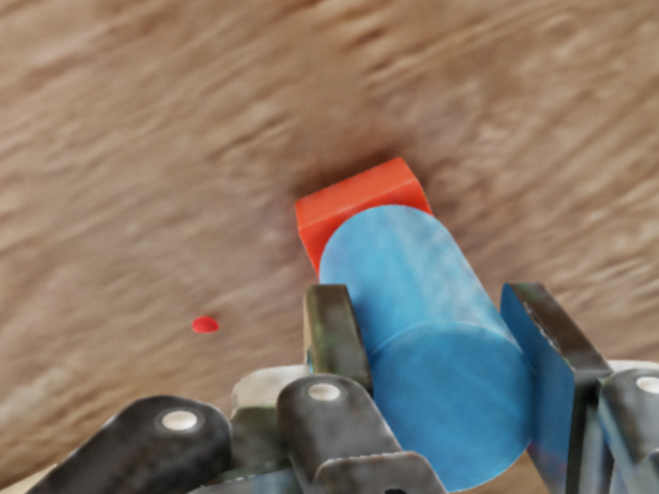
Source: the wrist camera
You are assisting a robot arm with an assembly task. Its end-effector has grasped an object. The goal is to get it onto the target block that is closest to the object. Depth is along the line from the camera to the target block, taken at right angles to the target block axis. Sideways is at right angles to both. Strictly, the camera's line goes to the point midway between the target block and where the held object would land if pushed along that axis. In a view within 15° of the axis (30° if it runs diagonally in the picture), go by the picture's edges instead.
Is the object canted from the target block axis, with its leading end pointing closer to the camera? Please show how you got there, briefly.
If it were straight, the object would be seen about 19° from end-on
It's seen about 23° from end-on
Its tail end leans 23 - 19 = 4° farther from the camera, so its leading end points closer to the camera
Answer: Yes
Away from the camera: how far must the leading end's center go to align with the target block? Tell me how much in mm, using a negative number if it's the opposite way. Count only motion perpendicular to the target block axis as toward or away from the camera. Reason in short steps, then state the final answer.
Leading end at (389, 270), target block at (407, 323)
Gap along the axis ≈ 6.2 mm
Pushed straight on, it lands at (385, 262)
Its miss has a component of 65.5 px closer to the camera
Scale that way ≈ 4.36 px/mm
Offset = 65.5 / 4.36 = 15.0 mm
Answer: +15.0
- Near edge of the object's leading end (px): (364, 208)
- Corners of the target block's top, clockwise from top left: (296, 232), (419, 180), (513, 411), (397, 456)
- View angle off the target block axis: 22°
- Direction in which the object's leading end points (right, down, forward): [-0.01, -0.33, 0.94]
